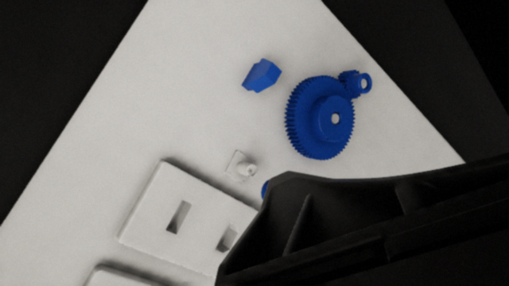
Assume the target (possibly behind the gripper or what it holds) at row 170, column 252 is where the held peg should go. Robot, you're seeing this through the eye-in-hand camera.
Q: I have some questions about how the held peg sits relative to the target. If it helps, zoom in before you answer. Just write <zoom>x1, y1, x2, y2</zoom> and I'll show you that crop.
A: <zoom>210, 140, 310, 240</zoom>
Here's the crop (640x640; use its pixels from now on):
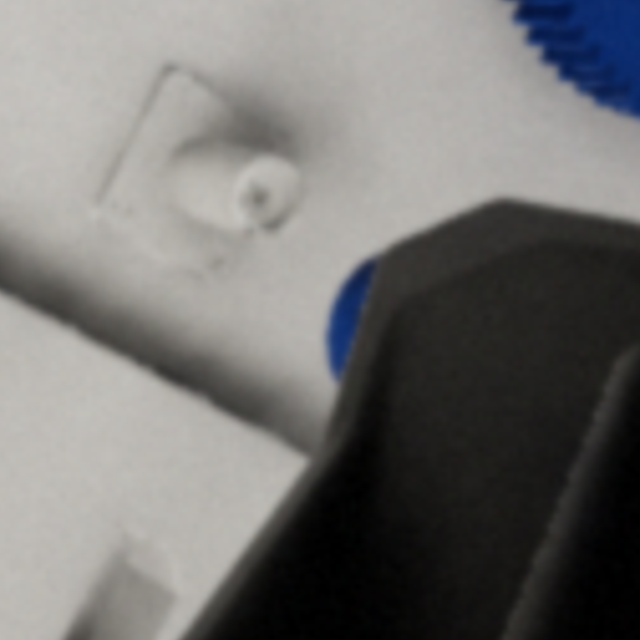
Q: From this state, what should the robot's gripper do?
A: Move the held peg 8.3 mm toward the top of the picture and 5.5 mm to the far side. Then slide it straight on.
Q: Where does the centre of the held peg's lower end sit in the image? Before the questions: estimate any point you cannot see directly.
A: [393, 330]
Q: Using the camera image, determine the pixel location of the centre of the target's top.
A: [272, 198]
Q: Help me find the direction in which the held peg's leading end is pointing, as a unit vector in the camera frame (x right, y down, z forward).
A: [-0.55, -0.04, 0.83]
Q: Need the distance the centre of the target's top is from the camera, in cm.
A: 21.0 cm
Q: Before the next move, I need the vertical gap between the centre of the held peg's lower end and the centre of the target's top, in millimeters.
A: 32.2 mm
